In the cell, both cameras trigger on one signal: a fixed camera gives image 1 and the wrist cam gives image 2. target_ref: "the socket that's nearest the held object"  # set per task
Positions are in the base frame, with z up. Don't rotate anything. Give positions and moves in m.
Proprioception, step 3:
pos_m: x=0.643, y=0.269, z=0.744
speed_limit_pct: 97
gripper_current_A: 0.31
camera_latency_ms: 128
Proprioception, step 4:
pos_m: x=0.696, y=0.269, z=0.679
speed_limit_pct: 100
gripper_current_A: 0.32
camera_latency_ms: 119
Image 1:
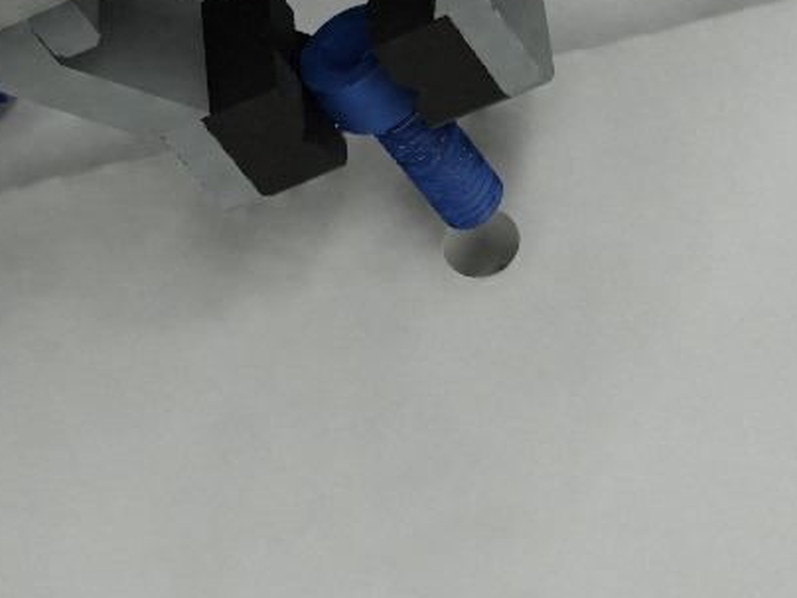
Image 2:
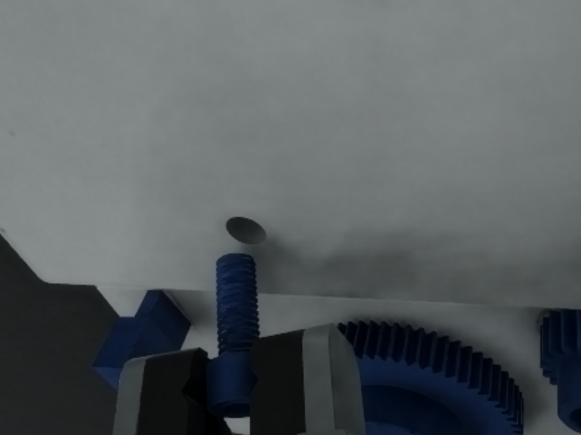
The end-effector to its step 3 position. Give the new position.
x=0.643, y=0.269, z=0.744
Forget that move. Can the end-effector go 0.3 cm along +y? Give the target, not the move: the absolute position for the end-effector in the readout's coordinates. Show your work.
Now at x=0.696, y=0.269, z=0.679
Move by x=0.000, y=0.003, z=0.000
x: 0.696 + 0.000 = 0.696
y: 0.269 + 0.003 = 0.272
z: 0.679 + 0.000 = 0.679
So: x=0.696, y=0.272, z=0.679
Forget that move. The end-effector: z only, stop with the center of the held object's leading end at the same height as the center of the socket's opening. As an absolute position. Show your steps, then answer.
Now at x=0.696, y=0.269, z=0.679
Move by x=0.000, y=0.000, z=-0.007
x: 0.696 + 0.000 = 0.696
y: 0.269 + 0.000 = 0.269
z: 0.679 - 0.007 = 0.672
So: x=0.696, y=0.269, z=0.672
